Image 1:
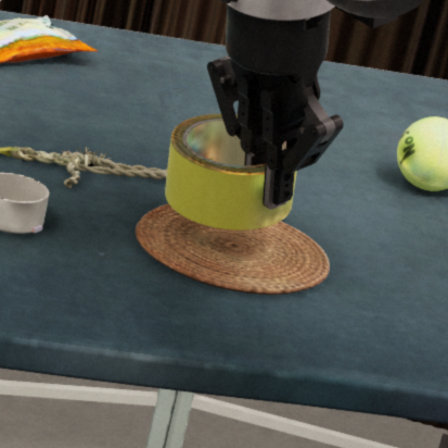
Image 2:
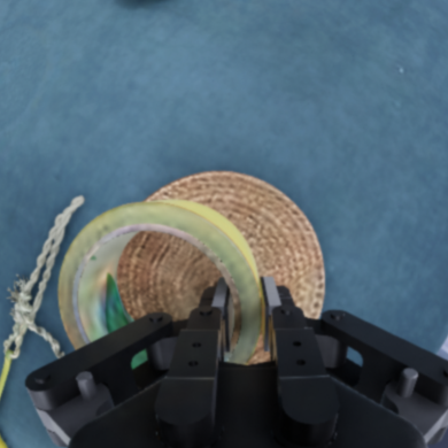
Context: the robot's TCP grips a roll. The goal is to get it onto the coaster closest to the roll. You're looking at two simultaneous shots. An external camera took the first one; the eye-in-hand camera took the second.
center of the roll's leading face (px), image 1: (228, 198)
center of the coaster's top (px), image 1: (232, 243)
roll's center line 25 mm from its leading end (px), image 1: (231, 170)
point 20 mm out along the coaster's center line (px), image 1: (238, 220)
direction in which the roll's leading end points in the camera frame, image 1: [-0.09, 0.87, 0.49]
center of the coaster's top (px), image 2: (213, 283)
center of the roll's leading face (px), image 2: (174, 284)
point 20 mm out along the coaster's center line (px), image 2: (209, 288)
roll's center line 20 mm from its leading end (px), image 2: (166, 294)
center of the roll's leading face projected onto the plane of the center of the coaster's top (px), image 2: (185, 277)
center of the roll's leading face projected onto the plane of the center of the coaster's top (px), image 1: (220, 232)
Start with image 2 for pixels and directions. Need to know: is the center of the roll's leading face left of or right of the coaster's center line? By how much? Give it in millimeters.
19.7 mm left
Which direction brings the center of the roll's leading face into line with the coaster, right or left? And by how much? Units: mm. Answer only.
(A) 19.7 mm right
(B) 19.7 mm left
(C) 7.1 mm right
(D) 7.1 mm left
A
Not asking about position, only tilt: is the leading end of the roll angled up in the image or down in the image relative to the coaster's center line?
up
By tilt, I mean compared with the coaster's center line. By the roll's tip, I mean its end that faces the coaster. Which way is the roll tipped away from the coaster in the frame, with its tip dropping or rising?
rising
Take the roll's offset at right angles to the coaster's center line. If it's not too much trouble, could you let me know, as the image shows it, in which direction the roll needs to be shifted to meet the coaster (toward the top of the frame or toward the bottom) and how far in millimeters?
Toward the bottom of the frame, 3.6 mm
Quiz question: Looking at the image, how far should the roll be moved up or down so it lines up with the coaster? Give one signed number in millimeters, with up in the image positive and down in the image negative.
-3.6 mm
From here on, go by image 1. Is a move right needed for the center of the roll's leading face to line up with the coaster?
yes
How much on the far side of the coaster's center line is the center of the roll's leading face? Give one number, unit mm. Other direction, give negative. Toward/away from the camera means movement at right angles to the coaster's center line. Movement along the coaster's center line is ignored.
16.5
